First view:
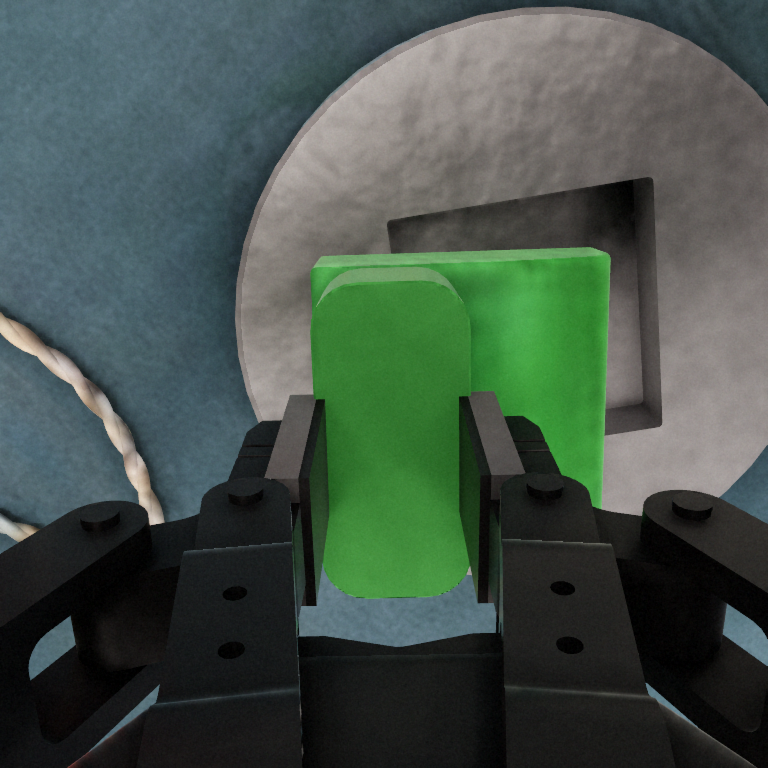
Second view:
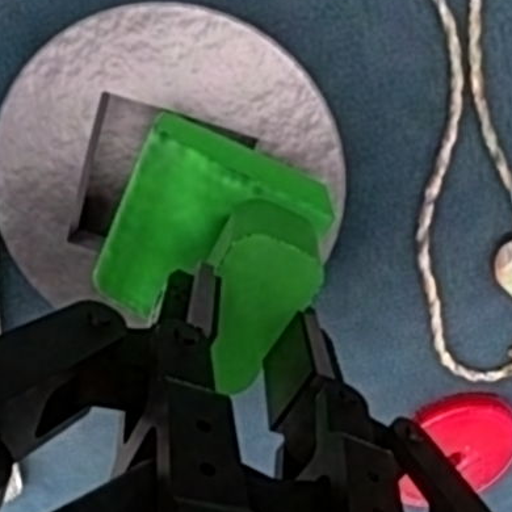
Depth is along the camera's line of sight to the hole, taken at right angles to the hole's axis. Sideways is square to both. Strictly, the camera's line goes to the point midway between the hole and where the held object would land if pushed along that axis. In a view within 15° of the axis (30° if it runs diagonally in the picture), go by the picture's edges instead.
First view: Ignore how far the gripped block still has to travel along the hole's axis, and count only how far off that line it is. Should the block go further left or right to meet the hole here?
right
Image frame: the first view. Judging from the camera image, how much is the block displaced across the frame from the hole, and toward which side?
22.9 mm toward the left
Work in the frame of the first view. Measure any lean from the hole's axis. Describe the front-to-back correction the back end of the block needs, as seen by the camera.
Leaning away from the camera
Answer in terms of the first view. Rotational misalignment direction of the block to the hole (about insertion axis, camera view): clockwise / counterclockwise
clockwise
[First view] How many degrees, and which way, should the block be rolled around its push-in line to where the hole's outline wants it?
7° counterclockwise.
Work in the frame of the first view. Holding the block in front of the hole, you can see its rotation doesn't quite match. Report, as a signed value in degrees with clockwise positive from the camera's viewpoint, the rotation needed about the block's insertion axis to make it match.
-7 degrees
